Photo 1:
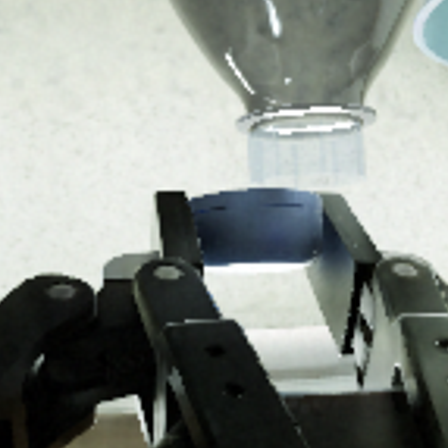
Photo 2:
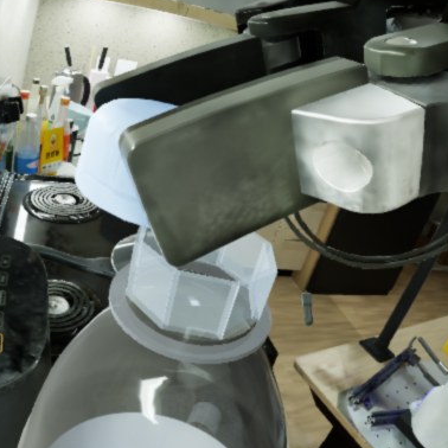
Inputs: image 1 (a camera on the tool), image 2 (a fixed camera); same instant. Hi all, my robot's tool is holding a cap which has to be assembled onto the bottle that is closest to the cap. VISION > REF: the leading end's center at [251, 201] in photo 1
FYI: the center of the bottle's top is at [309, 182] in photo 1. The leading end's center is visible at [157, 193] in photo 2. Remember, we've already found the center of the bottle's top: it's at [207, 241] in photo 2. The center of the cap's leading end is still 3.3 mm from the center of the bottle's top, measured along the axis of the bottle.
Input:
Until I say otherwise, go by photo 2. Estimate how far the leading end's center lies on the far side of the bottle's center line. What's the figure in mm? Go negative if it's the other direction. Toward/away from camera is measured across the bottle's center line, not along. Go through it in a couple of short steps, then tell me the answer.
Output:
Photo 2: leading end at [157, 193], bottle at [207, 241]
Photo 1: leading end at [251, 201], bottle at [309, 182]
Let g be the gap along the axis, d the offset away from photo 2's camera, and s the offset to the right in photo 2
s ≈ -11.1 mm
In photo 2 it looks 6.3 mm out along the axis: 0.89 g + 0.45 d + 0.04 s = 6.3
In photo 1 it looks -13.5 mm across the axis (right is positive): -0.78 d + 0.63 s = -13.5
Solving: g = 3.4 mm, d = 8.3 mm
Final answer: 8.3

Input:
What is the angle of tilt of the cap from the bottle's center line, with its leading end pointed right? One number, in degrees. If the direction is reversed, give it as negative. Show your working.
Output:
Leading end at [157, 193]
10 mm back along its center line: [172, 144]
If it were straight, that would be at [169, 143]
The difference has a component of 3.7 px right
At about 5.43 px/mm, that's 3.7 / 5.43 = 0.7 mm
Its rear end leans asin(0.7 / 10) = 4° that way, so its leading end points left
Final answer: -4

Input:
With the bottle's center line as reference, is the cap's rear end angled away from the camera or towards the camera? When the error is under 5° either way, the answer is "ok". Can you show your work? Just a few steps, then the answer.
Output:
Leading end at [157, 193]
10 mm back along its center line: [172, 144]
If it were straight, that would be at [169, 143]
The difference has a component of 0.4 px away from the camera
At about 1.55 px/mm, that's 0.4 / 1.55 = 0.3 mm
Its rear end leans asin(0.3 / 10) = 2° that way, so its leading end points towards the camera
Final answer: ok

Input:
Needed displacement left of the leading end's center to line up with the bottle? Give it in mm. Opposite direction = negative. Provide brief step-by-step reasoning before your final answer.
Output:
Leading end at [157, 193], bottle at [207, 241]
Gap along the axis ≈ 3.3 mm
Pushed straight on, it lands at [154, 208]
Its miss has a component of 59.5 px left
Scale that way ≈ 5.35 px/mm
Offset = 59.5 / 5.35 = 11.1 mm
Final answer: -11.1

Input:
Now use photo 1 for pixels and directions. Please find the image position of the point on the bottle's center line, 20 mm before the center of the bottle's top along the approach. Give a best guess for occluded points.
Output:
[313, 273]

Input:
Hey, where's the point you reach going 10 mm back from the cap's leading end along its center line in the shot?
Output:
[253, 245]

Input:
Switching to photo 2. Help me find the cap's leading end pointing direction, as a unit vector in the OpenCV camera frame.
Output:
[-0.39, 0.80, 0.45]

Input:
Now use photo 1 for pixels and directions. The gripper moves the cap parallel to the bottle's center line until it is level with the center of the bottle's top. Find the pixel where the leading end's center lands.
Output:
[250, 187]

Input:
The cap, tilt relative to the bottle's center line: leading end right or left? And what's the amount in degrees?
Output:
1° left

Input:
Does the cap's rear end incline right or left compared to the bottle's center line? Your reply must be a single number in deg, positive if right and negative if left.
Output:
1
